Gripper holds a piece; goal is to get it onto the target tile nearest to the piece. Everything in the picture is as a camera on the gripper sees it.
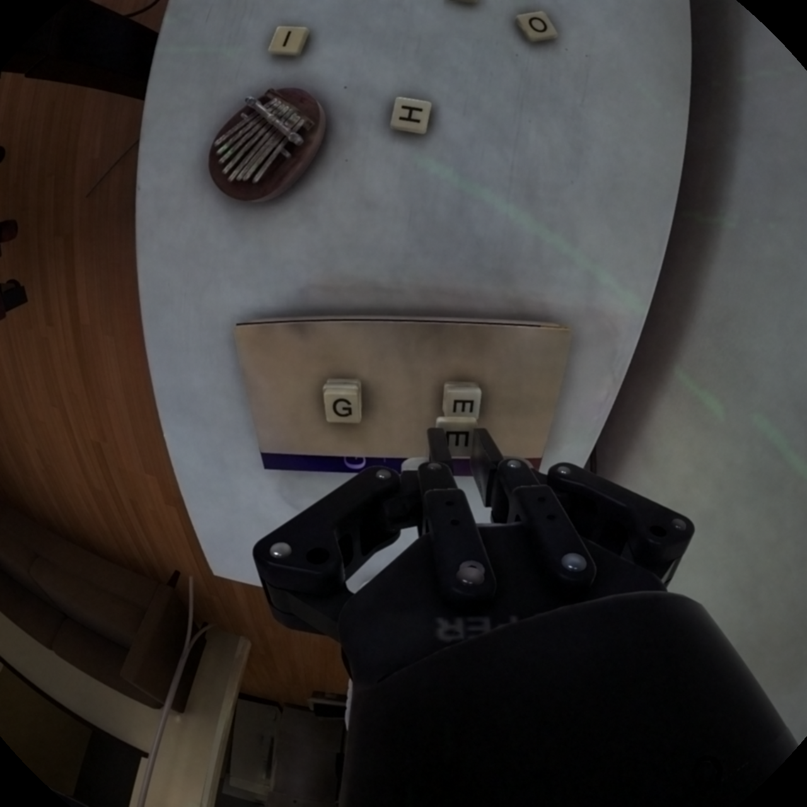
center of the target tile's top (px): [463, 406]
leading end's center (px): [454, 435]
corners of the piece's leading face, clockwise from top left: [436, 416], [475, 416], [472, 452], [434, 452]
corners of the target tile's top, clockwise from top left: [447, 390], [482, 391], [478, 421], [444, 420]
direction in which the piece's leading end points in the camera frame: [-0.01, -0.30, 0.95]
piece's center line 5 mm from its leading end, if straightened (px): [455, 441]
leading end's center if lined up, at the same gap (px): [469, 434]
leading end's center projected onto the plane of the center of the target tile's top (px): [449, 406]

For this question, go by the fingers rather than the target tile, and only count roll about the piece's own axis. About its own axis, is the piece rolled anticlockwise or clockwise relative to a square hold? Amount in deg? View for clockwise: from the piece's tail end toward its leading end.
0.9° clockwise

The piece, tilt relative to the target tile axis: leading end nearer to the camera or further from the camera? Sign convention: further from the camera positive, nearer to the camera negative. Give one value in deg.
11.7

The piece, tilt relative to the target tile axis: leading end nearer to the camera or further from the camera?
further

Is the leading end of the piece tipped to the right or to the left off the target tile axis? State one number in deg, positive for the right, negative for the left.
-4.6
